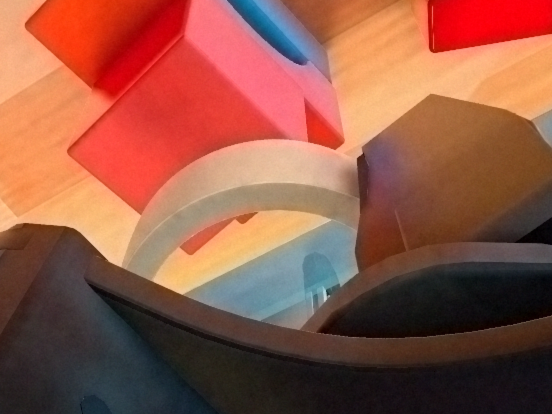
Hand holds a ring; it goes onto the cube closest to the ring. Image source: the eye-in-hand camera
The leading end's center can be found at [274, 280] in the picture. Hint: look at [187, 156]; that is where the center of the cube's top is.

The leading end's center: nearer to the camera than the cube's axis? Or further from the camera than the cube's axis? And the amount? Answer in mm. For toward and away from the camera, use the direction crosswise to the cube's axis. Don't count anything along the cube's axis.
Further, 1.5 mm
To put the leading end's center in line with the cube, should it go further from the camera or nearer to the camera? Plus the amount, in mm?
Nearer, 1.5 mm
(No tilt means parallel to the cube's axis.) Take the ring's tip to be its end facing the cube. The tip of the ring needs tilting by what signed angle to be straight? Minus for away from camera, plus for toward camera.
+8°
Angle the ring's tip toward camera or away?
toward
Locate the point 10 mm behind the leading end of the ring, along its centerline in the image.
[276, 317]
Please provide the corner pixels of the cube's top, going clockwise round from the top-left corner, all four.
[62, 153], [183, 34], [311, 159], [189, 259]
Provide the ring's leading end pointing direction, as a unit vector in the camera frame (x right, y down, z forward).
[0.00, -0.46, 0.89]
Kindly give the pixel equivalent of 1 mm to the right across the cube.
6.0
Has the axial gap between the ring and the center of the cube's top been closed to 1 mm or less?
No
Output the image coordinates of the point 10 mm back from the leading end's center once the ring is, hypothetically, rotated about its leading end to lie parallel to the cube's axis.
[276, 325]
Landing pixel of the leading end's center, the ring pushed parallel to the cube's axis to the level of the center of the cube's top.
[271, 169]
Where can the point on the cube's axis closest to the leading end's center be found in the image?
[171, 265]
